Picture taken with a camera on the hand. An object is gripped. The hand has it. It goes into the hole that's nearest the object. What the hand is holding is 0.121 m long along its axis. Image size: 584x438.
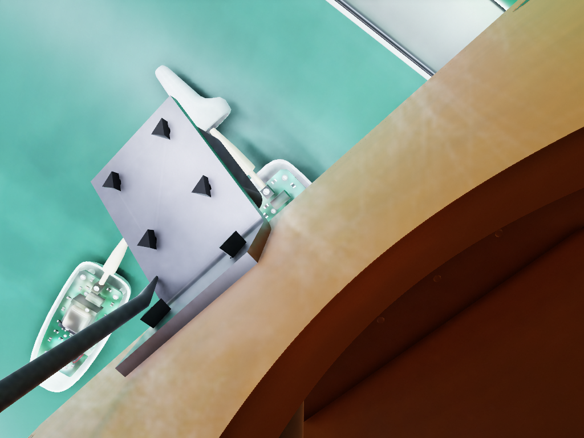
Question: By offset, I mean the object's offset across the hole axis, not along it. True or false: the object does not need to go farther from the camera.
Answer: False
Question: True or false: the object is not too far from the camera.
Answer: True
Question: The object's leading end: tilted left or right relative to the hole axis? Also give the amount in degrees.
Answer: left, 1.0°
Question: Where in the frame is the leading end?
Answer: x=211, y=129
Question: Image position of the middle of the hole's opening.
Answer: x=211, y=128
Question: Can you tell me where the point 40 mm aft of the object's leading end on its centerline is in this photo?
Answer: x=273, y=197
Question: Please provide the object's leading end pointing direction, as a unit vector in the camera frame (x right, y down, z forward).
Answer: [-0.67, -0.73, -0.14]
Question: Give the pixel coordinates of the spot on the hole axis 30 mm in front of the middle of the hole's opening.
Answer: x=254, y=177
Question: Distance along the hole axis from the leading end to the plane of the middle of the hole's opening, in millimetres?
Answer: 2.4 mm
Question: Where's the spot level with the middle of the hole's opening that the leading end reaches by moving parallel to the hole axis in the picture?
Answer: x=208, y=125
